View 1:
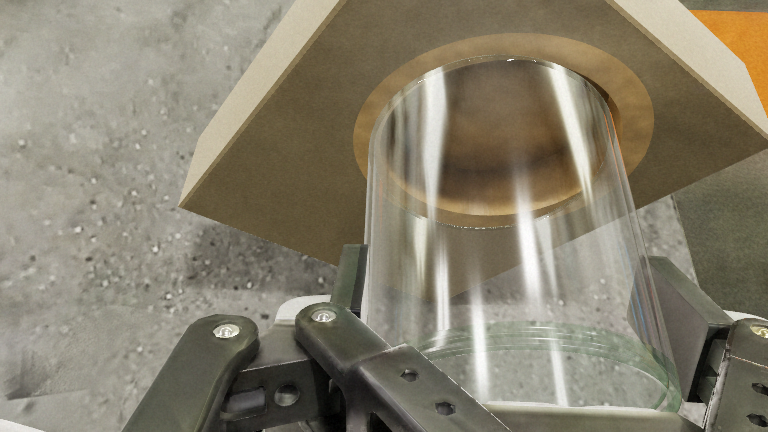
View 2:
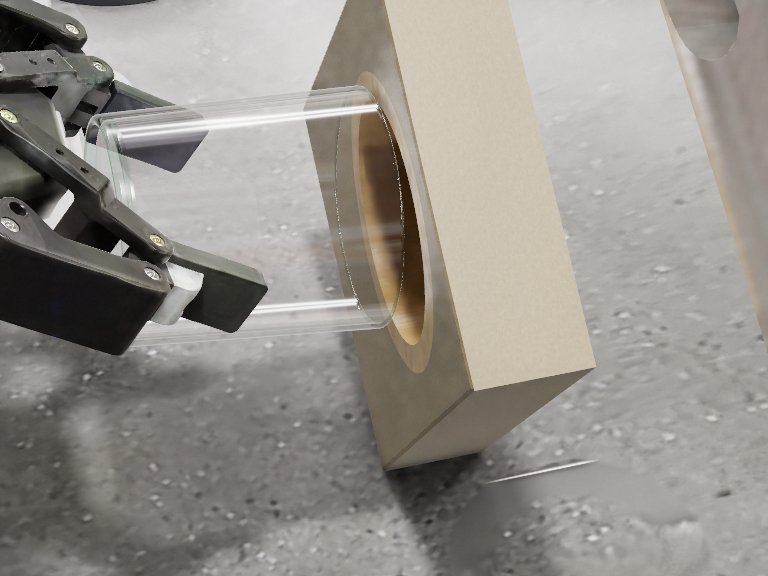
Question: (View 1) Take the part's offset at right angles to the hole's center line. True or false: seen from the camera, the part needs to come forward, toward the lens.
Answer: False

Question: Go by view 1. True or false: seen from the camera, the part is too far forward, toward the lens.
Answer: True

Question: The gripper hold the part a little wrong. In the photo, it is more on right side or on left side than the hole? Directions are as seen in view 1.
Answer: Left side

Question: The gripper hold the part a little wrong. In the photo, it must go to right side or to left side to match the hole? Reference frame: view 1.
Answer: Right side

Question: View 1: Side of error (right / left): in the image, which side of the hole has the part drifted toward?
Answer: Left

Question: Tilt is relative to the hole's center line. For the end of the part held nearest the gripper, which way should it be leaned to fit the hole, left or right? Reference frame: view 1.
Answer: left

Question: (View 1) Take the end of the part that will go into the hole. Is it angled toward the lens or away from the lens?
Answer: Away from the lens

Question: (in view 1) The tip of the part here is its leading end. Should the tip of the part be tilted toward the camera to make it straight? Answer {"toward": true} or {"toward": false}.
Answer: {"toward": true}
